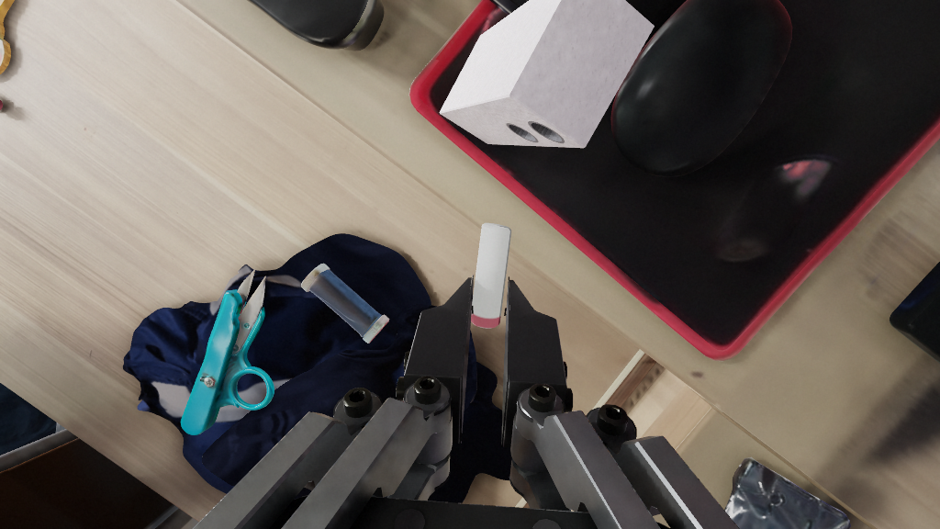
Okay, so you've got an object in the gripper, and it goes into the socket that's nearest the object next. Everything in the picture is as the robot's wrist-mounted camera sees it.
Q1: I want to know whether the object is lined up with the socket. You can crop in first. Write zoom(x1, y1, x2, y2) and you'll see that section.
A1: zoom(360, 70, 700, 410)
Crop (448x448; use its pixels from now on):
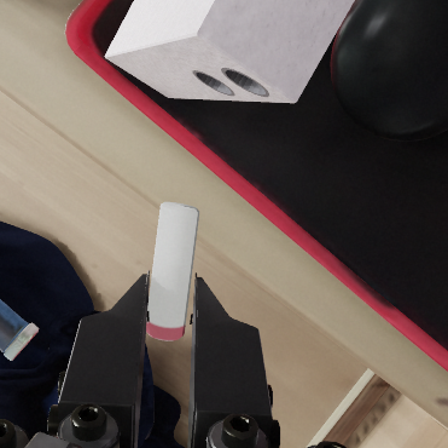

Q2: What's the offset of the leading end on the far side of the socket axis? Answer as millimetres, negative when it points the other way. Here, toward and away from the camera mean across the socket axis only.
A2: 0

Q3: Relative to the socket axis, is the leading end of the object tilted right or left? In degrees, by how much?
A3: 22° left
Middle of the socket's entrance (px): (245, 82)
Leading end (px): (180, 203)
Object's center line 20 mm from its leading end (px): (170, 282)
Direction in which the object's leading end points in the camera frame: [0.12, -0.99, -0.10]
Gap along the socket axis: 33 mm
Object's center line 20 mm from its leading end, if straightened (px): (141, 273)
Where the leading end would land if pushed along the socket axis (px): (247, 84)
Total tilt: 22°
